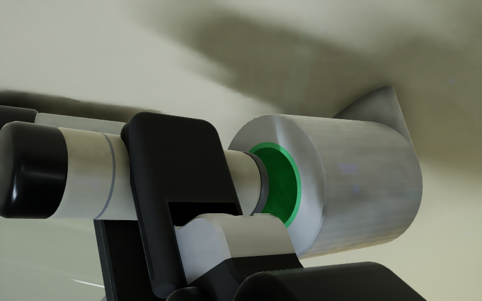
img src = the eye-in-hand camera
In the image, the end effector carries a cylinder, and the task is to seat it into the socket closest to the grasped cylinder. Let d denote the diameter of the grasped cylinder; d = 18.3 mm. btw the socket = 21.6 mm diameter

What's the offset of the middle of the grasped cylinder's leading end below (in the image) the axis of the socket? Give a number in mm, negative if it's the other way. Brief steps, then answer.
Leading end at (245, 187), socket at (267, 188)
Gap along the axis ≈ 5.9 mm
Pushed straight in, it lands at (262, 186)
Its miss has a component of 2.0 px up in the image
Scale that way ≈ 3.78 px/mm
Offset = 2.0 / 3.78 = 0.5 mm
Answer: -0.5
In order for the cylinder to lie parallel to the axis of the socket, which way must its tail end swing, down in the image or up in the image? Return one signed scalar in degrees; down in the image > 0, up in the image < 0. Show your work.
Leading end at (245, 187)
50 mm back along its center line: (54, 172)
If it were straight, that would be at (54, 196)
The difference has a component of 23.4 px up in the image
At about 5.11 px/mm, that's 23.4 / 5.11 = 4.6 mm
Its tail end leans asin(4.6 / 50) = 5° that way, so its leading end points down in the image
Answer: 5
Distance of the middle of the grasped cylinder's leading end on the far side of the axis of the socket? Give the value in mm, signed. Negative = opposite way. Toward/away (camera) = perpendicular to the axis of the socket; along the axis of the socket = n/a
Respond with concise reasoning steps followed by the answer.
Leading end at (245, 187), socket at (267, 188)
Gap along the axis ≈ 5.9 mm
Pushed straight in, it lands at (262, 186)
Its miss has a component of 4.7 px farther from the camera
Scale that way ≈ 2.61 px/mm
Offset = 4.7 / 2.61 = 1.8 mm
Answer: 1.8
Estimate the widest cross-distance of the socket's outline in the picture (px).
82
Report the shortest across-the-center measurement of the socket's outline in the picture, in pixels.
57
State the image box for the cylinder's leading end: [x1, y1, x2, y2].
[223, 152, 270, 222]
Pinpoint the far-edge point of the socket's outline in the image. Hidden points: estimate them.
(240, 189)
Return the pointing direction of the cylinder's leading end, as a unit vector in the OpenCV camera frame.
[0.76, 0.10, 0.65]
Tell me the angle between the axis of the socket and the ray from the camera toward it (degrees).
46
